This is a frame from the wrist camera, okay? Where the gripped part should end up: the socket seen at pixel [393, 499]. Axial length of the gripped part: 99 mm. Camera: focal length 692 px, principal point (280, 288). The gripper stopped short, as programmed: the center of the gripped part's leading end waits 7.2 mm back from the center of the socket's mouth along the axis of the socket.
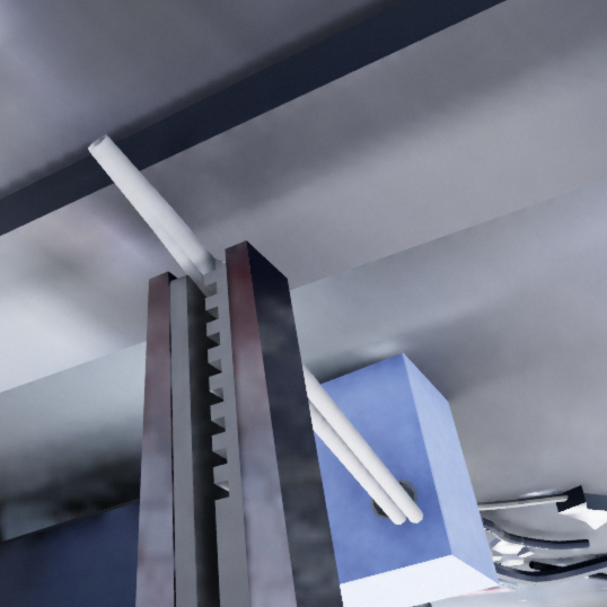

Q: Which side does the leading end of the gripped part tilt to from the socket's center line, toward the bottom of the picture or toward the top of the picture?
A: Down
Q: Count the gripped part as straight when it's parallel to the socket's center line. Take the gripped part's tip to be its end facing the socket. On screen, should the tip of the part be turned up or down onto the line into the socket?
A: up
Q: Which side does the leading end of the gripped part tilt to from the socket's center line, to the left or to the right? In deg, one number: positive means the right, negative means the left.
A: 1
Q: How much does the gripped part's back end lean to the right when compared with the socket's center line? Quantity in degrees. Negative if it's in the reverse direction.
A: -1
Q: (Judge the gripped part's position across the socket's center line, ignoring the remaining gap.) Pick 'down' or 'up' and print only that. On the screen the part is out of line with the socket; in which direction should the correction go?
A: up
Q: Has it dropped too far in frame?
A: Yes
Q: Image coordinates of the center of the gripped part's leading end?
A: (408, 518)
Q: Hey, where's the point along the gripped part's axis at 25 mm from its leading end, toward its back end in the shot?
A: (354, 453)
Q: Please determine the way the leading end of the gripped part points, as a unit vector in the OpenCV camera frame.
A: [0.50, 0.67, 0.55]
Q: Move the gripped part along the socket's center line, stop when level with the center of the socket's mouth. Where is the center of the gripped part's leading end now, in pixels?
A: (421, 526)
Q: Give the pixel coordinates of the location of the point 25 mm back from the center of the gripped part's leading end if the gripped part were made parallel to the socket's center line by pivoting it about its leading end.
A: (356, 484)
